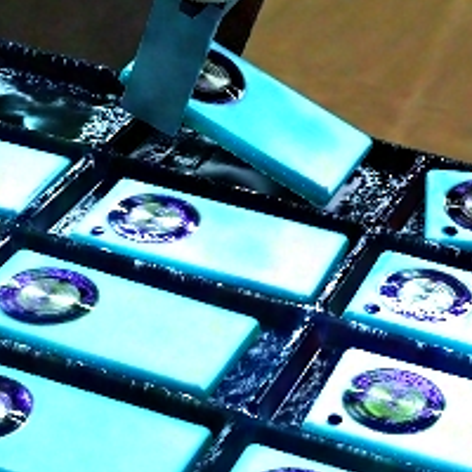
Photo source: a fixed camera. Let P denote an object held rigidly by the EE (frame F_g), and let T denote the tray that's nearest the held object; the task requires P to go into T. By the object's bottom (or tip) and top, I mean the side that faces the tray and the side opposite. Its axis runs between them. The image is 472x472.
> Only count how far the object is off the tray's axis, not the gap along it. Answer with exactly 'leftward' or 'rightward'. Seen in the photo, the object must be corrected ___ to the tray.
rightward
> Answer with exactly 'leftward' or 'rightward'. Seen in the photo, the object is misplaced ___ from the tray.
leftward
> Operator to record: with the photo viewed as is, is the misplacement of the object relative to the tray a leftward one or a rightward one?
Leftward
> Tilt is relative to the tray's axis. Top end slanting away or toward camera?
toward
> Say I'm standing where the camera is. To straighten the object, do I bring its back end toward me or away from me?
Away
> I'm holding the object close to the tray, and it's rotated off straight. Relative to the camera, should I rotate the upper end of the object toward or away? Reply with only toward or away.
away
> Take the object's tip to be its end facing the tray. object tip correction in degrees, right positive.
16.0
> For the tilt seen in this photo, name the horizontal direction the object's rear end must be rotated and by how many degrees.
Left, 16.0°
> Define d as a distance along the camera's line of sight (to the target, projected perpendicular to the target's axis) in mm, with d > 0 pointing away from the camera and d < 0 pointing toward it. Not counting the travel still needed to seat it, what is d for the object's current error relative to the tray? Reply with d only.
-5.3
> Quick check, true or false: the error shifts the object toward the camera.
True
